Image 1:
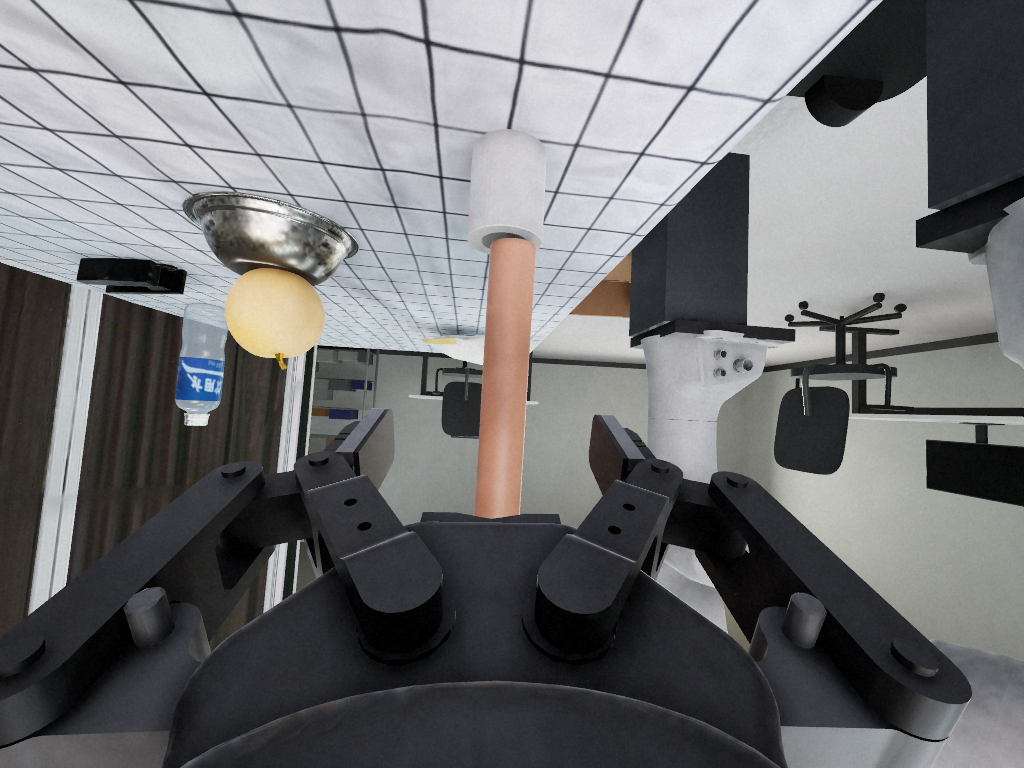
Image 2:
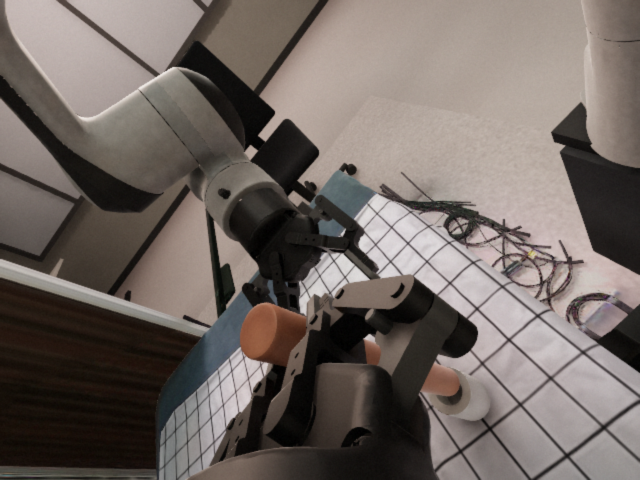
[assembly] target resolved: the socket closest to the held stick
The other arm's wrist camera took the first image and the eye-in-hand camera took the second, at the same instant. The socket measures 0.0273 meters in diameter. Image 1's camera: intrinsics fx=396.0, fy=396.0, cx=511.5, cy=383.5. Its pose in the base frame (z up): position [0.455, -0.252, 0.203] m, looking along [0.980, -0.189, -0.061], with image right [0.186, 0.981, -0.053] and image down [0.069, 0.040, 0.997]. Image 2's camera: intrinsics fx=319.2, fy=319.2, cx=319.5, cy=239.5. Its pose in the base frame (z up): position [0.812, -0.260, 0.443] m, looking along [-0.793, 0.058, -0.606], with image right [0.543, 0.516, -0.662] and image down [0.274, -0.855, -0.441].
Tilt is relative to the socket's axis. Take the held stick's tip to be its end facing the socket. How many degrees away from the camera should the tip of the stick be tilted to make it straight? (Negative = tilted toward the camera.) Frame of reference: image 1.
5°
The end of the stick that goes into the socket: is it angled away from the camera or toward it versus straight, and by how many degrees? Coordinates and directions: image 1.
Toward the camera, 5°
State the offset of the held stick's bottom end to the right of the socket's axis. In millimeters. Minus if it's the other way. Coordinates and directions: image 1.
5.0
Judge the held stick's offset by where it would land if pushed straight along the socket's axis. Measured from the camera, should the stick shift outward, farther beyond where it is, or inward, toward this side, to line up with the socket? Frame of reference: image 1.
Outward
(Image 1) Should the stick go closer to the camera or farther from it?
Farther
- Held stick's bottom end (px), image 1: [513, 244]
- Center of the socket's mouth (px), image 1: [504, 242]
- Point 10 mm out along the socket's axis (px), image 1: [503, 259]
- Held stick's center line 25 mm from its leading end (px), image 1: [511, 288]
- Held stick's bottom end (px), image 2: [446, 381]
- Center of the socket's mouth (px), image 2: [448, 390]
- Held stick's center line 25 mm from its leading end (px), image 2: [436, 379]
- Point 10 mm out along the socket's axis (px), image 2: [443, 388]
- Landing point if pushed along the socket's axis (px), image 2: [447, 382]
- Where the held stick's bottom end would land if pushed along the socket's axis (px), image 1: [513, 239]
